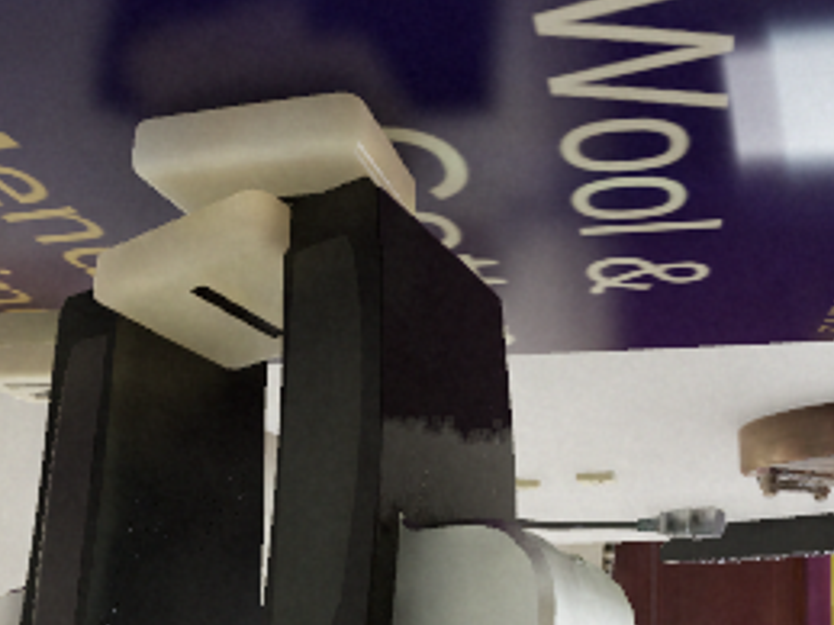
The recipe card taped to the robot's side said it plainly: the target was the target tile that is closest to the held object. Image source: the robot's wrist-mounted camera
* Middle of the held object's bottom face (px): (243, 268)
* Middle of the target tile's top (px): (279, 202)
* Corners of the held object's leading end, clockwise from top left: (89, 255), (257, 182), (396, 281), (233, 334)
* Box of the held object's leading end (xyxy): [89, 182, 396, 334]
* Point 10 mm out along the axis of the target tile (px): (273, 317)
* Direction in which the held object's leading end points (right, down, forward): [0.02, -0.89, 0.45]
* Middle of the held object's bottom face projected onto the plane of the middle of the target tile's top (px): (246, 225)
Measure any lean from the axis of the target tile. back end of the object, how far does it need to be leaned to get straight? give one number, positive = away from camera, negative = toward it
+11°
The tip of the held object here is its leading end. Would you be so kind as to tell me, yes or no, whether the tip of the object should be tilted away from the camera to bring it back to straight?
No
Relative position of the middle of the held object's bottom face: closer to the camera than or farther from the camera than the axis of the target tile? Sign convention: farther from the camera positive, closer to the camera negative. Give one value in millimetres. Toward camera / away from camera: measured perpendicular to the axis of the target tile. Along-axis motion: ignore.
6.0
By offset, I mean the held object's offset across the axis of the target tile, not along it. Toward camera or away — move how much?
6.0 mm toward the camera.
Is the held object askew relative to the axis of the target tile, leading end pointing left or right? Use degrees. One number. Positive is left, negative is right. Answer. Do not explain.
0
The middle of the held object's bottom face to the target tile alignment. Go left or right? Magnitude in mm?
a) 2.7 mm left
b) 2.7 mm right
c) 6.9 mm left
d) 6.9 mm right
b
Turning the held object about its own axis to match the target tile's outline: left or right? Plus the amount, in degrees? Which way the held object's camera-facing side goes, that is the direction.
18 deg right
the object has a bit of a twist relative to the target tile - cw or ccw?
ccw
